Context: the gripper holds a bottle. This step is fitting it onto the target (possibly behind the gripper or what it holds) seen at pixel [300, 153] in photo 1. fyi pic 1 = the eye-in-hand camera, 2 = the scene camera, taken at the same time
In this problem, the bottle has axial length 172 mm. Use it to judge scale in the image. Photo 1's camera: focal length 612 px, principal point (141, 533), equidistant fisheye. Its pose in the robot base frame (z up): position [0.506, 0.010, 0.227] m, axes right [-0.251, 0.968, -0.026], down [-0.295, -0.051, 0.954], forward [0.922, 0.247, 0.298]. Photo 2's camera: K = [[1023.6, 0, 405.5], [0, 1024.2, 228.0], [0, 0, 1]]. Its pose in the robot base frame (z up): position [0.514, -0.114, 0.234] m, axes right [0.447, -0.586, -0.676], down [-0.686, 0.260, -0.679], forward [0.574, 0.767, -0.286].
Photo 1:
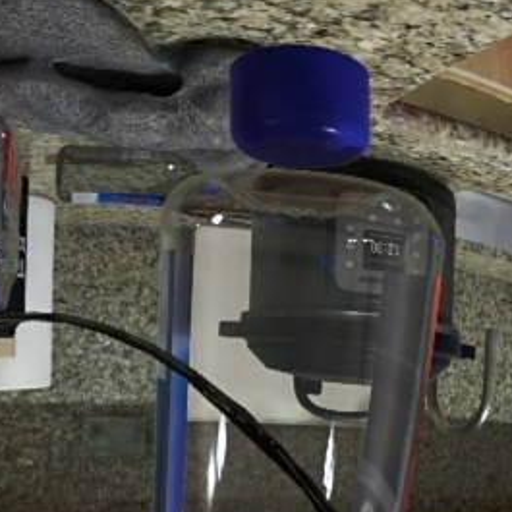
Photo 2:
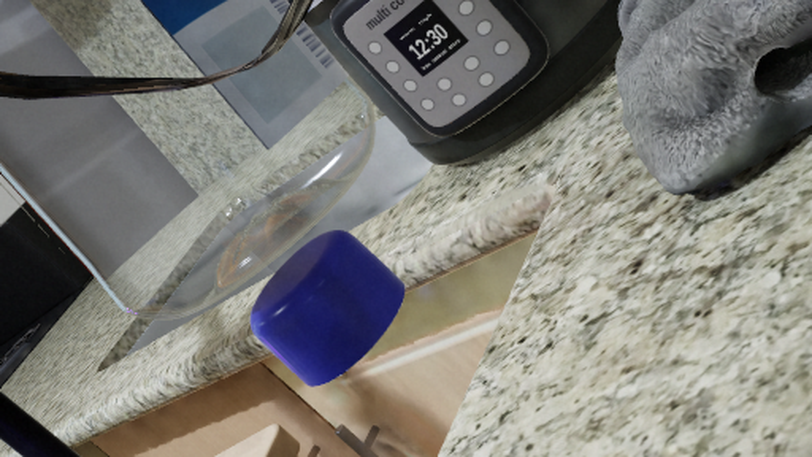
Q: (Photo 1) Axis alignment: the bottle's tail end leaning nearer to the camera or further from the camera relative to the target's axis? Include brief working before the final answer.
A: If it were straight, the bottle would be seen about 74° from end-on
It's seen about 82° from end-on
Its tail end leans 82 - 74 = 8° further from the camera, so its leading end points nearer to the camera
Answer: Further

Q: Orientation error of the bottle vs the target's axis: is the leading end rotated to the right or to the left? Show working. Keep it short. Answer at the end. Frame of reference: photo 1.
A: Leading end at (300, 184)
50 mm back along its center line: (286, 391)
If it were straight, that would be at (293, 395)
The difference has a component of 6.7 px to the left
At about 4.21 px/mm, that's 6.7 / 4.21 = 1.6 mm
Its tail end leans asin(1.6 / 50) = 2° that way, so its leading end points to the right
Answer: Right

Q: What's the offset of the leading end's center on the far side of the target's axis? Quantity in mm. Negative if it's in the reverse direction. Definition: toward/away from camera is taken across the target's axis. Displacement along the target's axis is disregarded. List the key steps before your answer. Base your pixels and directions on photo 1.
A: Photo 1: leading end at (300, 184), target at (300, 153)
Photo 2: leading end at (282, 238), target at (290, 272)
Let g be the gap along the axis, d the offset away from photo 1's camera, and s the offset to the right in photo 1
s ≈ 0.0 mm
In photo 1 it looks 7.6 mm out along the axis: 0.95 g + 0.32 d = 7.6
In photo 2 it looks -4.3 mm across the axis (down is positive): -0.51 d + 0.86 s = -4.3
Solving: g = 5.2 mm, d = 8.4 mm
Answer: 8.4
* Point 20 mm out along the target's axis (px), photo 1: (299, 238)
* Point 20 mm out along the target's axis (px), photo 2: (223, 209)
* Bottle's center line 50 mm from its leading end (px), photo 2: (130, 62)
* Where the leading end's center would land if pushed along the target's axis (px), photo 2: (298, 253)
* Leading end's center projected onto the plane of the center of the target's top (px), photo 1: (300, 164)
